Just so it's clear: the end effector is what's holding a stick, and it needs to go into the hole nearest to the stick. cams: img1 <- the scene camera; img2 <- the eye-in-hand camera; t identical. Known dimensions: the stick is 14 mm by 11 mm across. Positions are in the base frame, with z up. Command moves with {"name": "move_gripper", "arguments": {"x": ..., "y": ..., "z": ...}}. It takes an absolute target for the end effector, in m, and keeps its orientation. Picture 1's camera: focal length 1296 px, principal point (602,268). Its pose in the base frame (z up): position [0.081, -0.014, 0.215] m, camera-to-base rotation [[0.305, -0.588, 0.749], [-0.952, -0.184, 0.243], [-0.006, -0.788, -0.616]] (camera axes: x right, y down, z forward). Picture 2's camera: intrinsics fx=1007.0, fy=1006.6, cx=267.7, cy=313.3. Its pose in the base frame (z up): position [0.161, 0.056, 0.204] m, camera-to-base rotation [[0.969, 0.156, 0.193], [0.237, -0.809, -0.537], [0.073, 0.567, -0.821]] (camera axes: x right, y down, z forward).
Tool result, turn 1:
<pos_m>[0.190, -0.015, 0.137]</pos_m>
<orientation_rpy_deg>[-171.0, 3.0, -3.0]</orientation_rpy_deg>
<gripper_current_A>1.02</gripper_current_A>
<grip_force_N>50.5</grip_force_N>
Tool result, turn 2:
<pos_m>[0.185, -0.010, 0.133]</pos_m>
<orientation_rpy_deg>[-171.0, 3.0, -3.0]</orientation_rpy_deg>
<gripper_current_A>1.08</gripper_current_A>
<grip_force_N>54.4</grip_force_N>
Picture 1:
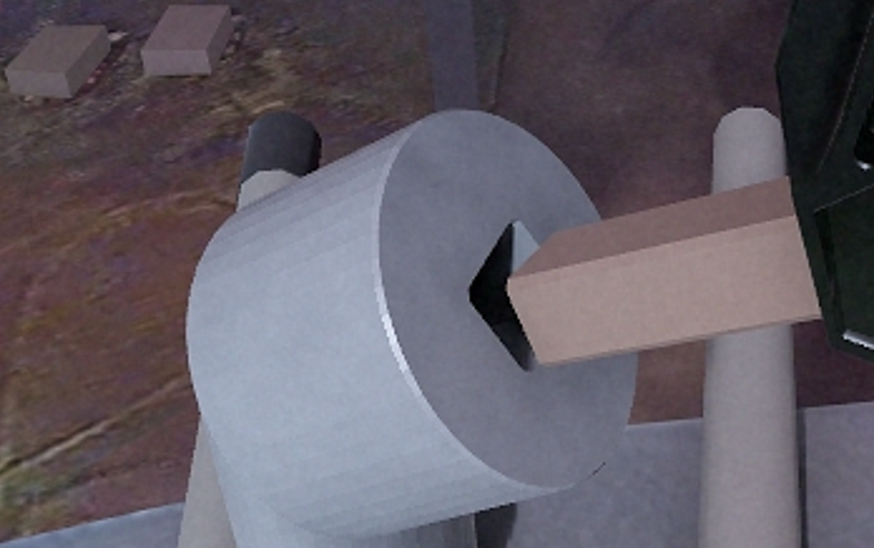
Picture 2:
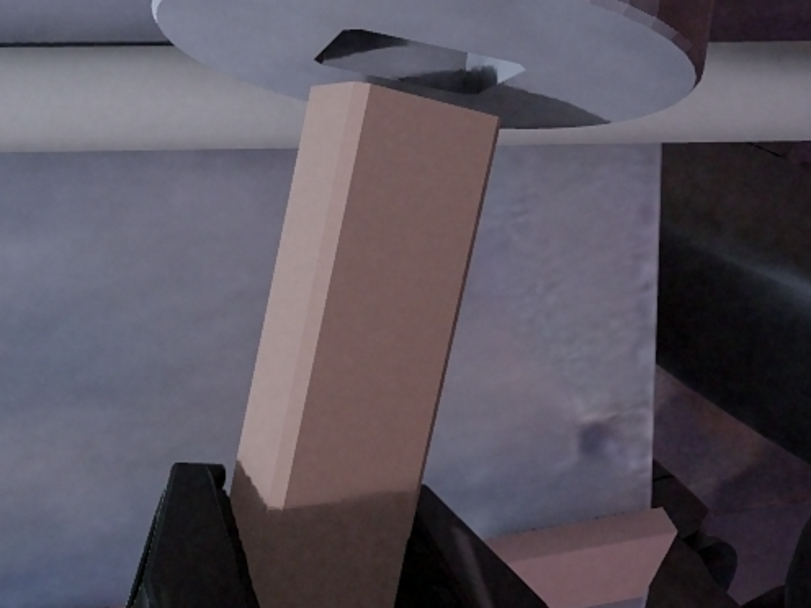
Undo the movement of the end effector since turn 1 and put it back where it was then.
{"name": "move_gripper", "arguments": {"x": 0.190, "y": -0.015, "z": 0.137}}

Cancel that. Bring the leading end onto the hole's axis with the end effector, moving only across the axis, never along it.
{"name": "move_gripper", "arguments": {"x": 0.185, "y": -0.009, "z": 0.135}}

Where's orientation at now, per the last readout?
[-171.0, 3.0, -3.0]
